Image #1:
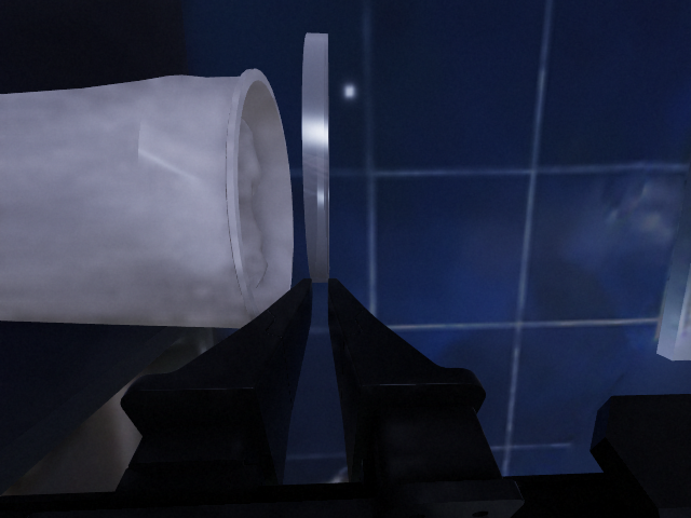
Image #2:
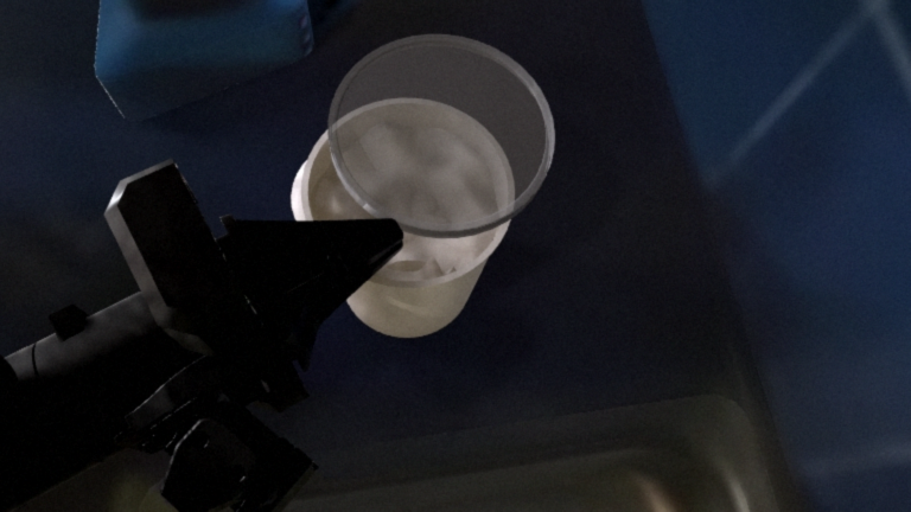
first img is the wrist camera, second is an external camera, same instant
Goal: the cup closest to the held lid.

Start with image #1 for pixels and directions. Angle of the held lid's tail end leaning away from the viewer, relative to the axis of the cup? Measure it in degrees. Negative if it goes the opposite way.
1
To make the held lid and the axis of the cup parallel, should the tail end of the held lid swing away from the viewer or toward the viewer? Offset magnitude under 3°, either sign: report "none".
none
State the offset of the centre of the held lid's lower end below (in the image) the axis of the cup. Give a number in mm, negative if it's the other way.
-18.6
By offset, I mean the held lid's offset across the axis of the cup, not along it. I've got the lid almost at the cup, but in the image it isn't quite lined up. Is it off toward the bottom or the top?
top
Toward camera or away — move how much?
19.8 mm toward the camera.
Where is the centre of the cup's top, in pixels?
(275, 211)
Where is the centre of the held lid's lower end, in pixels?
(312, 172)
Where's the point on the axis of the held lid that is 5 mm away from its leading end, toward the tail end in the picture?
(322, 172)
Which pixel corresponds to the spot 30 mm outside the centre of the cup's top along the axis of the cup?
(339, 210)
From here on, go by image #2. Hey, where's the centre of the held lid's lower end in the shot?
(441, 135)
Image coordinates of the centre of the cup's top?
(409, 187)
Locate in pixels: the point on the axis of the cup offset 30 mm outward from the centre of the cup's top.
(409, 158)
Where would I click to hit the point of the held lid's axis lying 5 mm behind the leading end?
(442, 130)
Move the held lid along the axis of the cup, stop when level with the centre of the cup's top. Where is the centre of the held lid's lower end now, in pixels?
(440, 152)
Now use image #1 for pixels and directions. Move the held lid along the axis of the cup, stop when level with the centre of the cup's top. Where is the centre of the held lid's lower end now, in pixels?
(280, 172)
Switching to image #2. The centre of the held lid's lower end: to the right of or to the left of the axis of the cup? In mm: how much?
15.2 mm right
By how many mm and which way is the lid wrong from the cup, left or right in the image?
15.2 mm right
